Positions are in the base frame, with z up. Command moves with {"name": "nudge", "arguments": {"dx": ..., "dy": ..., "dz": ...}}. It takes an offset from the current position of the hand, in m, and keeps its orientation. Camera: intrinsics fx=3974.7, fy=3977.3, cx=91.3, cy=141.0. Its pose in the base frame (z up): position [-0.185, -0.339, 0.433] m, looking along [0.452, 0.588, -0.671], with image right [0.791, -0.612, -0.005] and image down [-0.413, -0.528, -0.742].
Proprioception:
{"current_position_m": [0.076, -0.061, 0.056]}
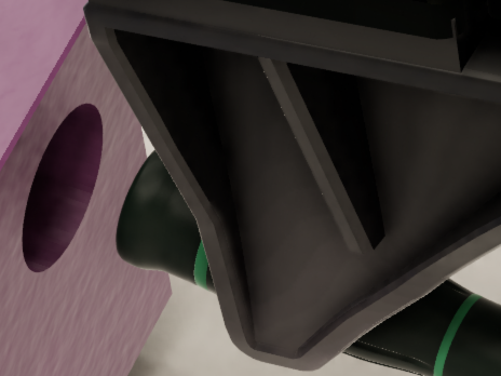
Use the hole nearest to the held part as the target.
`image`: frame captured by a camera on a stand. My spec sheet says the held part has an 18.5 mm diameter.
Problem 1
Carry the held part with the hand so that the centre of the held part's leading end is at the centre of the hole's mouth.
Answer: {"name": "nudge", "arguments": {"dx": -0.009, "dy": 0.006, "dz": 0.002}}
